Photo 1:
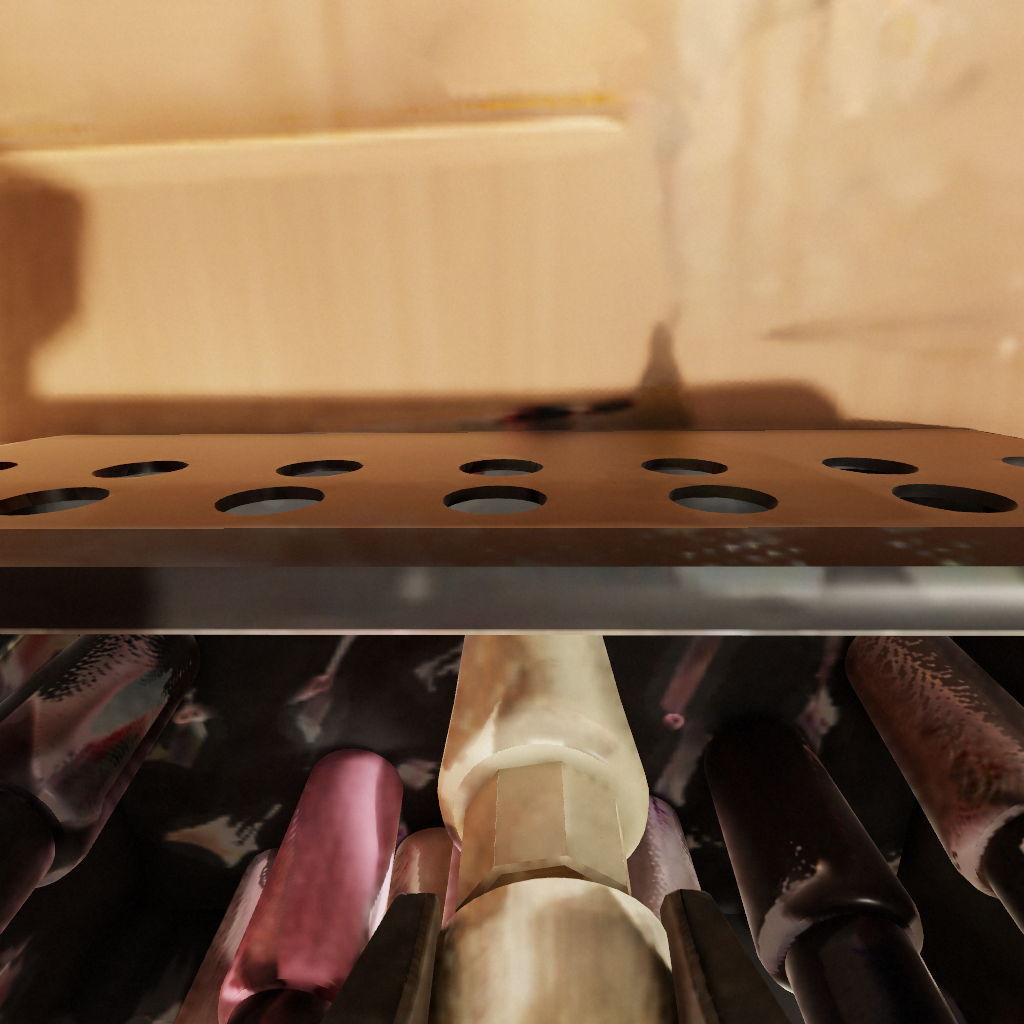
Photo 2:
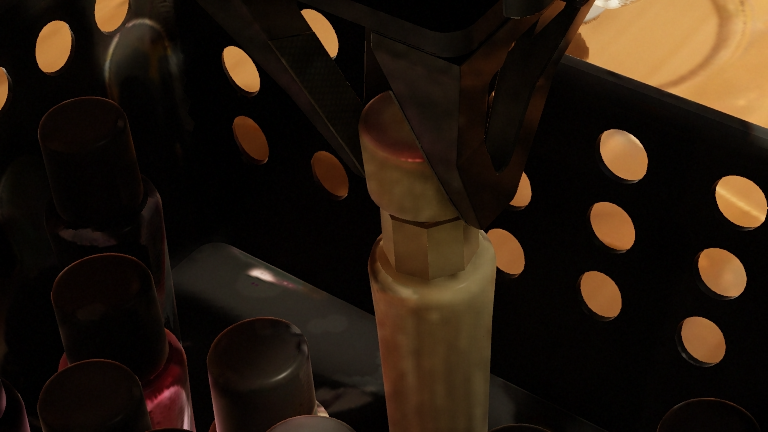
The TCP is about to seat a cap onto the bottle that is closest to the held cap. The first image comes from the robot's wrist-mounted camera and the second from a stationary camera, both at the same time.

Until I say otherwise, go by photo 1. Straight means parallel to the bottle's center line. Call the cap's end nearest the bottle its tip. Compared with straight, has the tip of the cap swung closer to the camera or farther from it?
closer

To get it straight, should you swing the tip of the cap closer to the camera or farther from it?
farther

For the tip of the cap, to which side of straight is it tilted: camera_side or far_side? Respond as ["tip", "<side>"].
["tip", "camera_side"]
